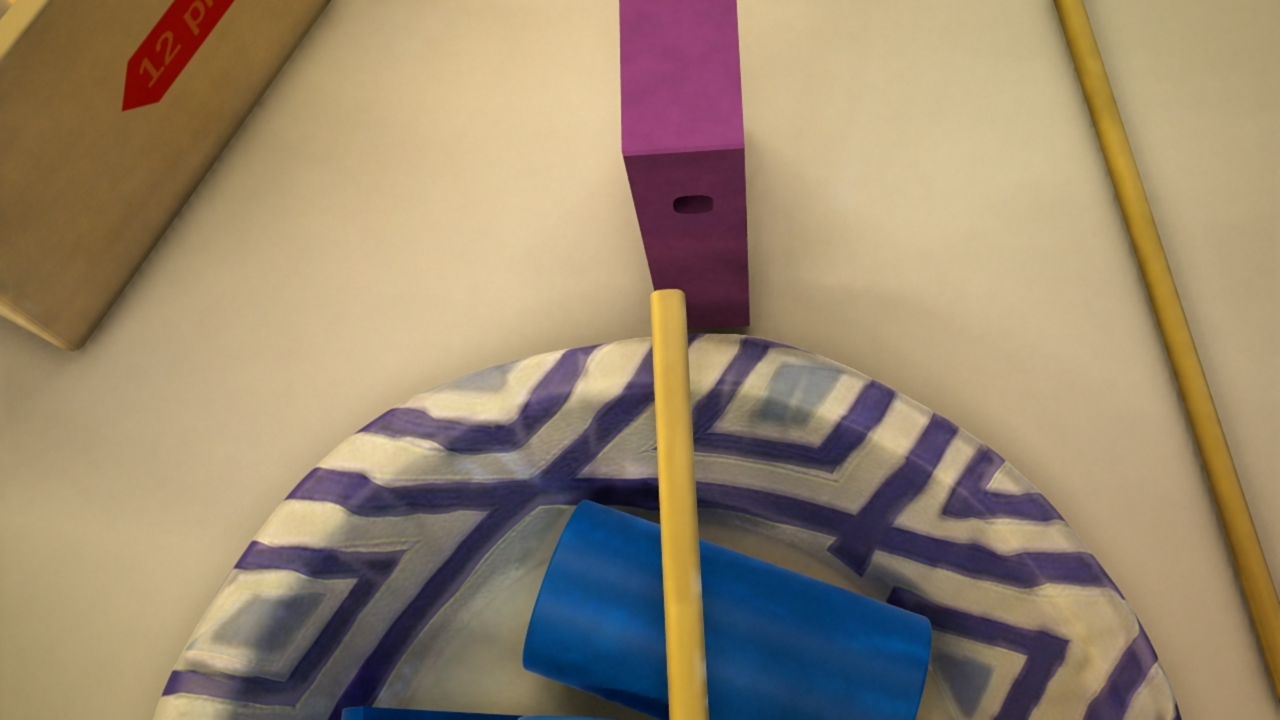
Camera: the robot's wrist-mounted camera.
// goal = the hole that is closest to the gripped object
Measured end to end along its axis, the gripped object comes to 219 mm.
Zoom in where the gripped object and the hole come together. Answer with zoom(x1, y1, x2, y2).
zoom(490, 120, 850, 480)
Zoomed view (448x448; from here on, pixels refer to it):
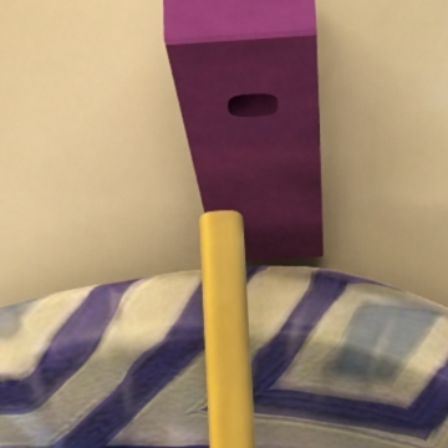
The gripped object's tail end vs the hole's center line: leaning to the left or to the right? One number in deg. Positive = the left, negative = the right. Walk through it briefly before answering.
Leading end at [221, 218]
20 mm back along its center line: [229, 383]
If it were straight, that would be at [225, 383]
The difference has a component of 3.5 px to the right
At about 8.94 px/mm, that's 3.5 / 8.94 = 0.4 mm
Its tail end leans asin(0.4 / 20) = 1° that way, so its leading end points to the left
=> -1
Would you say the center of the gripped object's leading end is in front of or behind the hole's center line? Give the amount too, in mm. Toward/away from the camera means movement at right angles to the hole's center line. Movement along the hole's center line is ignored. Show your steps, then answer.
Leading end at [221, 218], hole at [253, 105]
Gap along the axis ≈ 15.5 mm
Pushed straight in, it lands at [217, 97]
Its miss has a component of 9.1 px toward the viewer
Scale that way ≈ 3.74 px/mm
Offset = 9.1 / 3.74 = 2.4 mm
=> 2.4 mm in front
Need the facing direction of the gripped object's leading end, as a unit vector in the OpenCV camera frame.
[-0.04, -0.94, 0.33]
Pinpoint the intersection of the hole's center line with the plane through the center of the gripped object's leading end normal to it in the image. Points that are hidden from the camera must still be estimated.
[257, 224]
